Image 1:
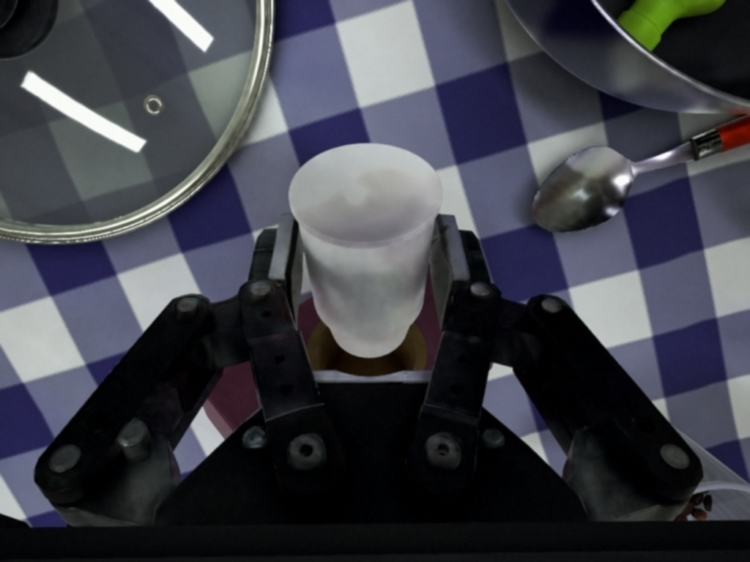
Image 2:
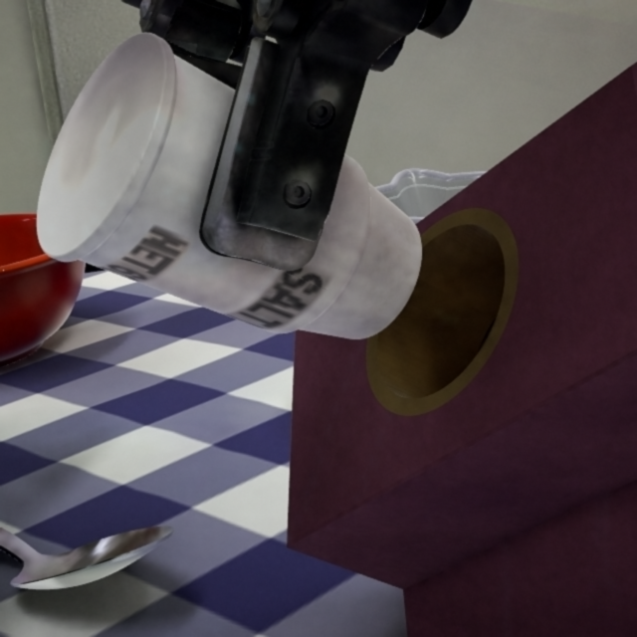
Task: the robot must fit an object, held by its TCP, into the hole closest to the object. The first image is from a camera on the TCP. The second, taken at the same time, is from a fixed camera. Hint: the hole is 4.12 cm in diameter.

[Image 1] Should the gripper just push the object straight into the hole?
Not yet. Shift the object 1.0 mm left and 0.5 mm away from the camera. Then slide it straight in.

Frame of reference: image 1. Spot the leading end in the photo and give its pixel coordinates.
(369, 329)

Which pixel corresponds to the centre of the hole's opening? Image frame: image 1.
(366, 350)

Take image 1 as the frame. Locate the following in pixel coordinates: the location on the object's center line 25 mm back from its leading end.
(368, 287)

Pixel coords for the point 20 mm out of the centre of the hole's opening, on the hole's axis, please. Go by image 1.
(367, 321)

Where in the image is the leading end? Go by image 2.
(382, 279)

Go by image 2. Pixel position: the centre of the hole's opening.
(437, 310)

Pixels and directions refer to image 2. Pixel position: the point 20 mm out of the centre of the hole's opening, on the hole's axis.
(368, 274)

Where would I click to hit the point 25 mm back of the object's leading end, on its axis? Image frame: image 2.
(290, 235)

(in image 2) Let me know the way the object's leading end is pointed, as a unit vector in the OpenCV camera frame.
[0.78, 0.34, 0.52]

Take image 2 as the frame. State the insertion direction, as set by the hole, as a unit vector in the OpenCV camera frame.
[0.78, 0.37, 0.49]

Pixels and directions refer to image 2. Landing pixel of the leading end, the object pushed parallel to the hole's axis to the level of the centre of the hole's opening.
(436, 307)

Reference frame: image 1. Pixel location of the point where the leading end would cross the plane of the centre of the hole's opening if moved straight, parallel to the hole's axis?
(369, 351)

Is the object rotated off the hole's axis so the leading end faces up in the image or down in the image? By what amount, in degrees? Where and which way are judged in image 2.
1° up
